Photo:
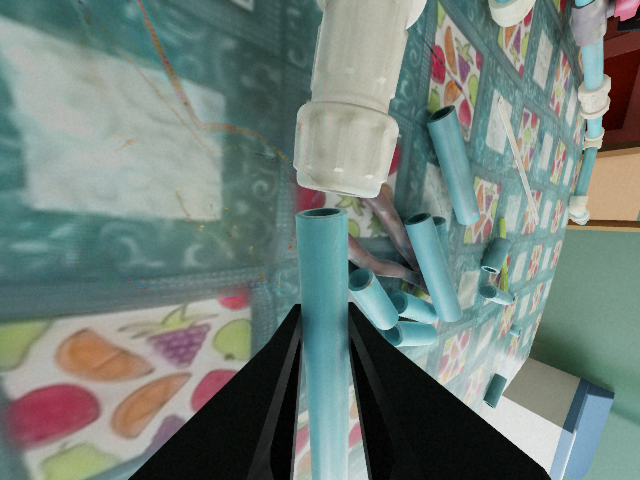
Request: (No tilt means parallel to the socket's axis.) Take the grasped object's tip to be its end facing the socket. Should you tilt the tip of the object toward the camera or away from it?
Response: away
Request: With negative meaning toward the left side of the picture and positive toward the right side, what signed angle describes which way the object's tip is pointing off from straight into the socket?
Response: -11°
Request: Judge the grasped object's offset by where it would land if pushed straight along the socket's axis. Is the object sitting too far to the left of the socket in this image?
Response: Yes
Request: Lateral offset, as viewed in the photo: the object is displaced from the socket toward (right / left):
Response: Left
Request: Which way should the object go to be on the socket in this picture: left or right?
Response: right
